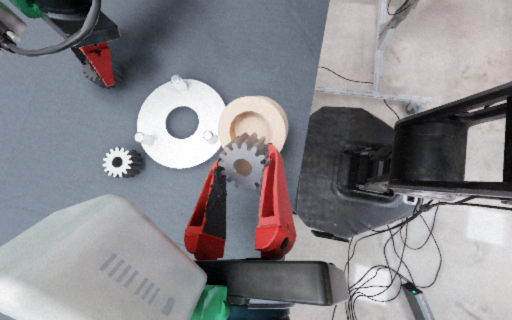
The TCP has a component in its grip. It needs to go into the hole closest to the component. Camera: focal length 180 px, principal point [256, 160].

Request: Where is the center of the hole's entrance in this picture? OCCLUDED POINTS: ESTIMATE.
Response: [250, 133]
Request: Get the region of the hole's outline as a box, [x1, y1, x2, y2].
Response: [229, 111, 271, 154]
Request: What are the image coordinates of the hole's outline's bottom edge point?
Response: [250, 154]
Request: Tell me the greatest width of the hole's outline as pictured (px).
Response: 44
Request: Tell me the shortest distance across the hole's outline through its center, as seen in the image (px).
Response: 41
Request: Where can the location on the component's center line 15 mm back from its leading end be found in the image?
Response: [247, 161]
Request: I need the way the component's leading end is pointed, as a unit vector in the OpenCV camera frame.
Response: [0.30, -0.42, 0.86]
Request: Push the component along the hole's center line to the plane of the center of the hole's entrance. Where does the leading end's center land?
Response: [259, 147]
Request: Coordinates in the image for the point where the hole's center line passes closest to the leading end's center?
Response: [242, 139]
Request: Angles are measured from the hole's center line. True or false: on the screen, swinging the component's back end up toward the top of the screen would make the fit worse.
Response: False
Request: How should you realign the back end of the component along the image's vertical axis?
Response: Tilt it up
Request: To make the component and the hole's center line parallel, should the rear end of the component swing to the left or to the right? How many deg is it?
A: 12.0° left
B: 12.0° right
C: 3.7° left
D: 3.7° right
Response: D
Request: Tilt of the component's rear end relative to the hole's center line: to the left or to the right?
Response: Left
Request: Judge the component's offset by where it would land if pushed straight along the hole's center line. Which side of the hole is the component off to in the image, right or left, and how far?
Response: Right, 9.4 mm
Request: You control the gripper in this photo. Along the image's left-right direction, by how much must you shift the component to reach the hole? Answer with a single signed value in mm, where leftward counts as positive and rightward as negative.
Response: +9.4 mm
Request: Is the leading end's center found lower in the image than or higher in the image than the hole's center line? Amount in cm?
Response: 1.36 cm lower
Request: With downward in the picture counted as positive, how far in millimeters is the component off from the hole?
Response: +13.6 mm
